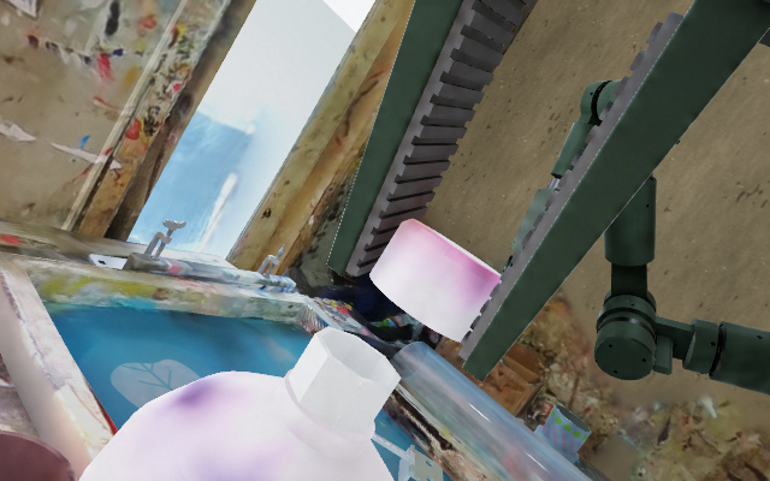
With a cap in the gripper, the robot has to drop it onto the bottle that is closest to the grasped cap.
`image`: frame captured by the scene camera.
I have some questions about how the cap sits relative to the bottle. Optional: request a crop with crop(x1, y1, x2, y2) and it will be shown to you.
crop(250, 200, 530, 480)
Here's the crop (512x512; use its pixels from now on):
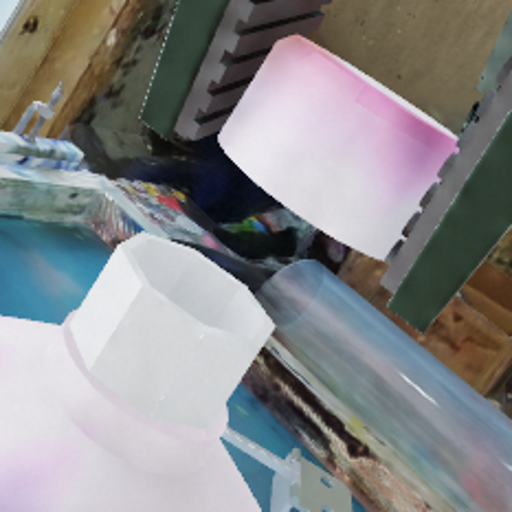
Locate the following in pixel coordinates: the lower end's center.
[309, 193]
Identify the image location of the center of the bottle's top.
[199, 286]
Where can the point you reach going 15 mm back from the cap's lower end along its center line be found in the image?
[375, 93]
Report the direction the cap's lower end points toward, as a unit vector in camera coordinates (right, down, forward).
[-0.53, 0.84, 0.12]
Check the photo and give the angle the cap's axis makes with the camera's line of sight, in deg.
79°
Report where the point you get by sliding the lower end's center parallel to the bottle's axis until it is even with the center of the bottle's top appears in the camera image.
[239, 302]
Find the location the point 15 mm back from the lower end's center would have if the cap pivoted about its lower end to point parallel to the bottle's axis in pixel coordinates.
[374, 93]
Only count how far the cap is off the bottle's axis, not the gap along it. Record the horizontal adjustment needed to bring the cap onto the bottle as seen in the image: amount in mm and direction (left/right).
5.3 mm left
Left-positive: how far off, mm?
-5.3 mm
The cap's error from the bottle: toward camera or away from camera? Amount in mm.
Away from camera, 3.4 mm.
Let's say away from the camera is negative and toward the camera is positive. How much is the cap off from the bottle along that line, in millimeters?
-3.4 mm
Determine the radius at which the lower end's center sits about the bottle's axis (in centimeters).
0.63 cm
